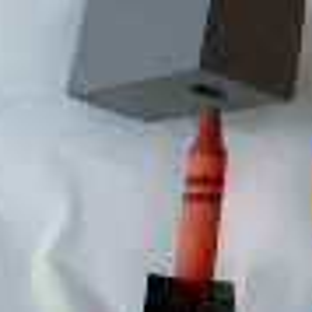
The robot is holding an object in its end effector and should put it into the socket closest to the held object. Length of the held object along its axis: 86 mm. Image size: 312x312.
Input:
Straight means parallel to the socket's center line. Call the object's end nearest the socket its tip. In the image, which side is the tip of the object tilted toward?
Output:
Left

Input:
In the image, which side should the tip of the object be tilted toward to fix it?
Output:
Right

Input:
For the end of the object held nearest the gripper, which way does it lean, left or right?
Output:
right
